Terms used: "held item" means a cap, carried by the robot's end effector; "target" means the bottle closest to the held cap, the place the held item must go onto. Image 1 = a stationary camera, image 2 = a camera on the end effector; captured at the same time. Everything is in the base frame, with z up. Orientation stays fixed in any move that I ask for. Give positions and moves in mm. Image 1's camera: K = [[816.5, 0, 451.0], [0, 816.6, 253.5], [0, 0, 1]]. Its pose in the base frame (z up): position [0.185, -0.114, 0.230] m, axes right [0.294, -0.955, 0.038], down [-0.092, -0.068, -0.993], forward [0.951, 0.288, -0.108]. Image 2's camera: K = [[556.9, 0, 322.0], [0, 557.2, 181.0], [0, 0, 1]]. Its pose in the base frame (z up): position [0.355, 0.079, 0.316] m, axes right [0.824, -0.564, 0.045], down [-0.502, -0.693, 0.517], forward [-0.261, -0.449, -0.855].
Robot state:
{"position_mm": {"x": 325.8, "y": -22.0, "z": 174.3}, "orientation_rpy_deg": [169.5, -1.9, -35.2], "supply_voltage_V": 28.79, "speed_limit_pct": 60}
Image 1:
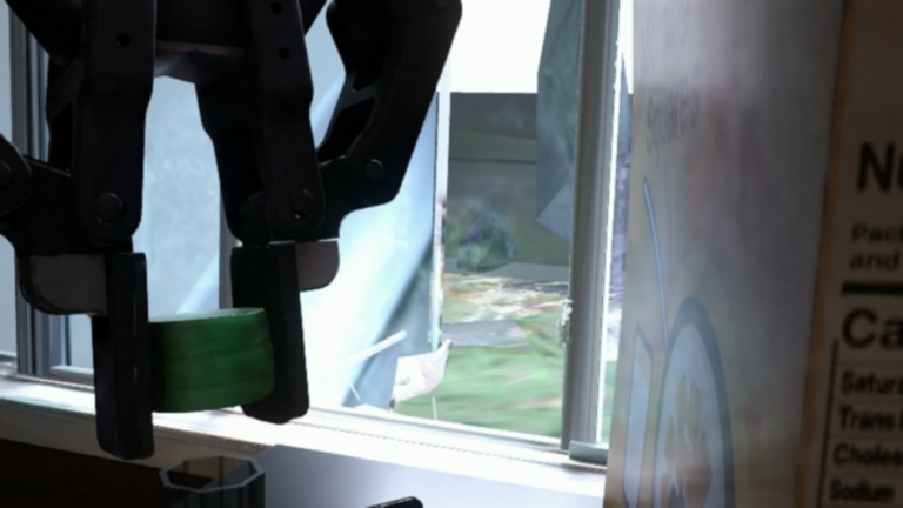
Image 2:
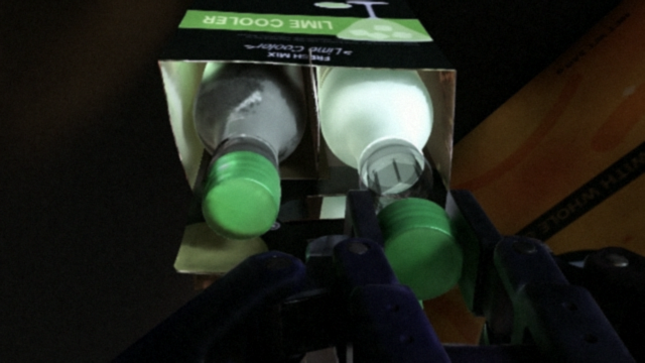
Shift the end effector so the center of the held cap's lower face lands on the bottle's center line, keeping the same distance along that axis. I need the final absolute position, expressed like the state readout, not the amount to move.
{"x": 326.1, "y": -22.3, "z": 174.3}
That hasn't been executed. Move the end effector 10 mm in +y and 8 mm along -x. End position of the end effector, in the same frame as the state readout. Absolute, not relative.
{"x": 317.8, "y": -12.0, "z": 174.3}
